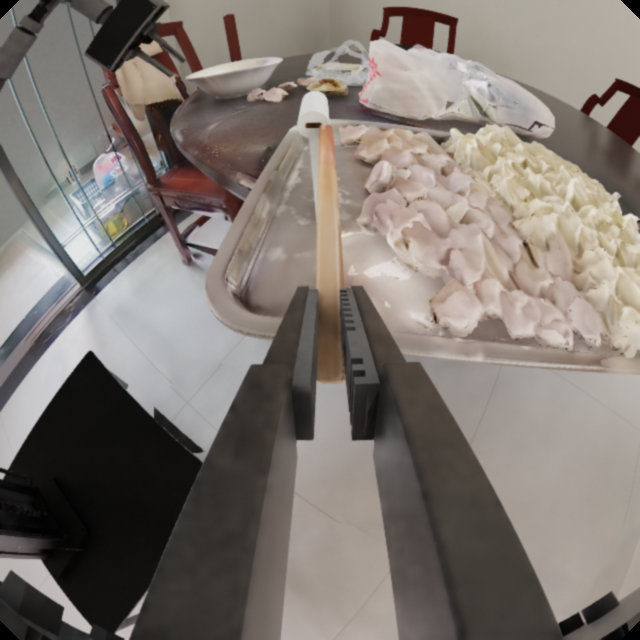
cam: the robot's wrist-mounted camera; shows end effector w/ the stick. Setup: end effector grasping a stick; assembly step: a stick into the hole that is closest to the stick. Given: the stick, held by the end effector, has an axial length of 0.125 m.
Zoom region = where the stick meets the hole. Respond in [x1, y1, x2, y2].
[270, 90, 370, 190]
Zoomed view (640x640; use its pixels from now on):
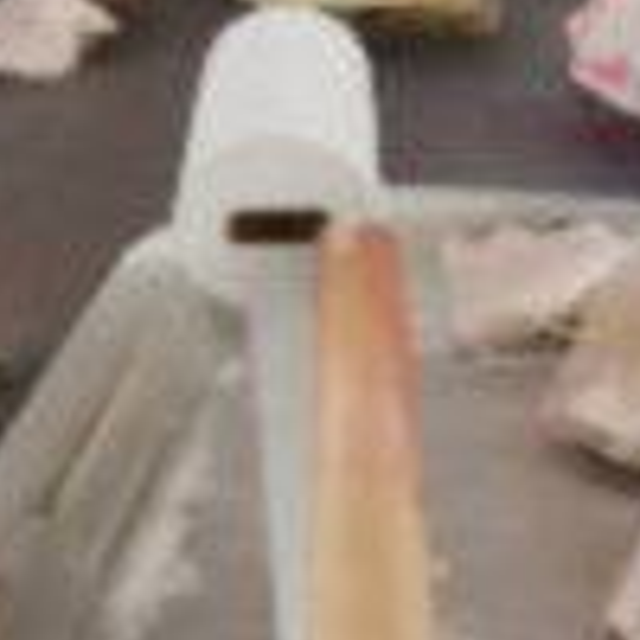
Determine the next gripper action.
Tilt the stick's tail end 12° toward the camera, pivoting on its leading end. Shift the stick 6 mm left. Then guide it straight in.
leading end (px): (356, 231)
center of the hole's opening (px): (277, 226)
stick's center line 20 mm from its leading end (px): (361, 367)
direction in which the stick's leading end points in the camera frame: [0.00, -0.93, 0.38]
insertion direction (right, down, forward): [0.00, -0.83, 0.55]
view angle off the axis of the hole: 19°
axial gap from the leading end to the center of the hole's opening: 2 mm
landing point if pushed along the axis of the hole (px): (356, 224)
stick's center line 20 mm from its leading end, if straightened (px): (360, 320)
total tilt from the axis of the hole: 12°
